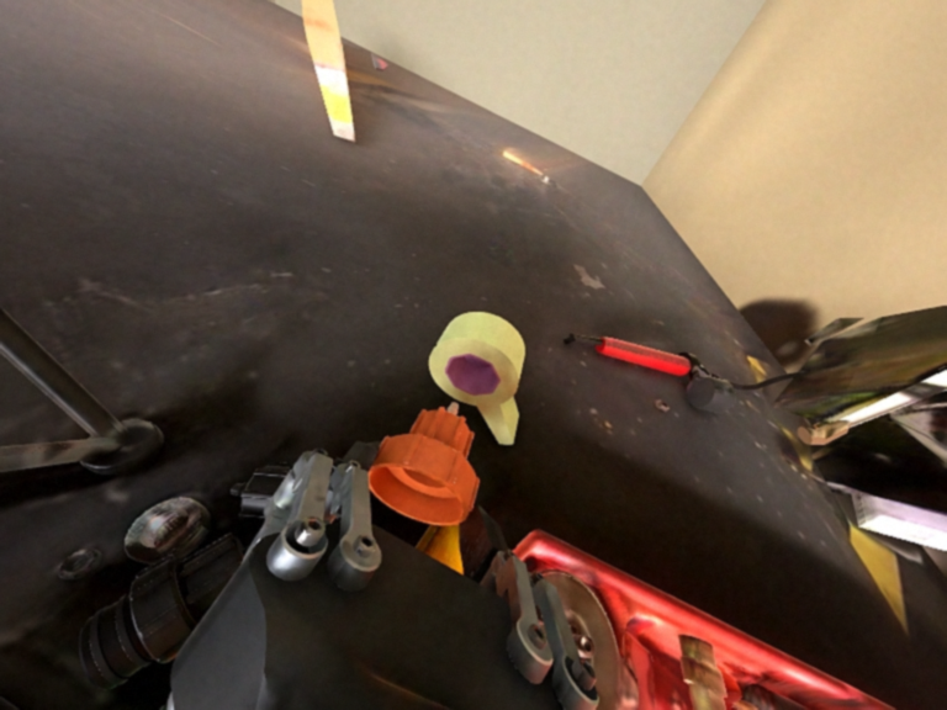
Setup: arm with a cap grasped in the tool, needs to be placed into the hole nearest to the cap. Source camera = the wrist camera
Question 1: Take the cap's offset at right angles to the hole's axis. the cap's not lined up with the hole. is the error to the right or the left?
to the left

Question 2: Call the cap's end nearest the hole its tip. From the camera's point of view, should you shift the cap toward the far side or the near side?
The near side

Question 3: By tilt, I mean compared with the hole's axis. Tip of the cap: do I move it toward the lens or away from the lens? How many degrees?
Toward the lens, 4°

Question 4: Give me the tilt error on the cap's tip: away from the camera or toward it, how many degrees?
Away from the camera, 4°
